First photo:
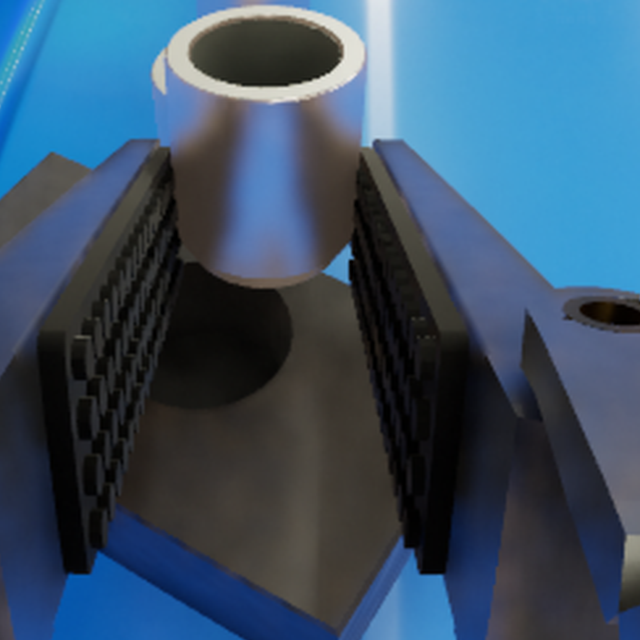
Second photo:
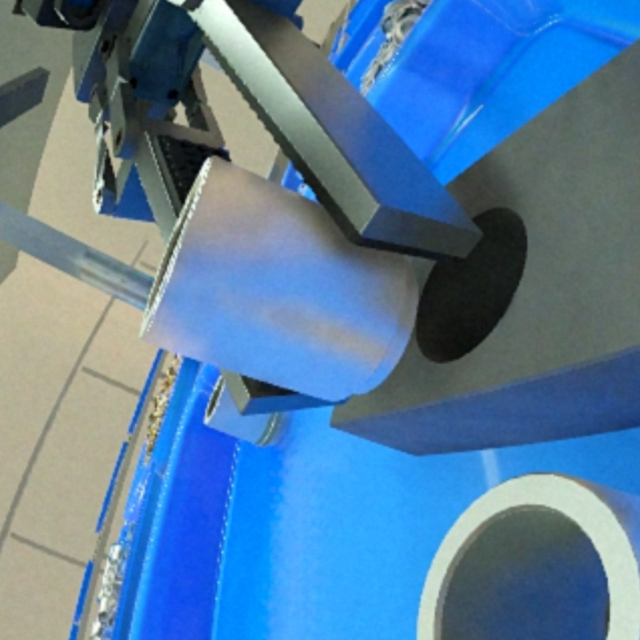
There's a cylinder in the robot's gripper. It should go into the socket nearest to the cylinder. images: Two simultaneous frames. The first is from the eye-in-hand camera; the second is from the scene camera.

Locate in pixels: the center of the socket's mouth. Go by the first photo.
(199, 330)
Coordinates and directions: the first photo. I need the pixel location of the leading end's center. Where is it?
(265, 239)
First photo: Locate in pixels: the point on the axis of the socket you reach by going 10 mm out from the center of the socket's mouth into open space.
(195, 287)
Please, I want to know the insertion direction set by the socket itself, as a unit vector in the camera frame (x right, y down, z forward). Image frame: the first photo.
[-0.03, 0.54, 0.84]
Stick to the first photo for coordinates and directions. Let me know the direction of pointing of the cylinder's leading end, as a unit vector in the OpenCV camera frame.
[-0.03, 0.64, 0.77]
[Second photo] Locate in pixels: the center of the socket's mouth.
(466, 282)
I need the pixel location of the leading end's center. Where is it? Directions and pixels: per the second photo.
(375, 324)
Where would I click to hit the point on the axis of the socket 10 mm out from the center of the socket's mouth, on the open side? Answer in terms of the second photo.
(415, 254)
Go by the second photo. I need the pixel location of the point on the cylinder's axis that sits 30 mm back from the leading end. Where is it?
(178, 248)
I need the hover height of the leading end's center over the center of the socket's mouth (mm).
11.7 mm
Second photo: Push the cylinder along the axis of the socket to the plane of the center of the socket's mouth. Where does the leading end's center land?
(437, 353)
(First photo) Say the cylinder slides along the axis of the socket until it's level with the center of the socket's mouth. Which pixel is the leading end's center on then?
(266, 292)
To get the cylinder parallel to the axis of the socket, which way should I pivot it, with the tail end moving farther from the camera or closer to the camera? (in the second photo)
farther
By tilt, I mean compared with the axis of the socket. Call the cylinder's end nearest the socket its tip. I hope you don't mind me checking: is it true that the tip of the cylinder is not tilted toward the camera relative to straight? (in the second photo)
Yes
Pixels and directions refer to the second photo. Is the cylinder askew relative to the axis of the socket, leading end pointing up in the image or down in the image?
up
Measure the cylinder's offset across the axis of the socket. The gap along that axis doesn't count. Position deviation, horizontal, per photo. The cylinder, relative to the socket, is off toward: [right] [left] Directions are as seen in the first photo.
Right
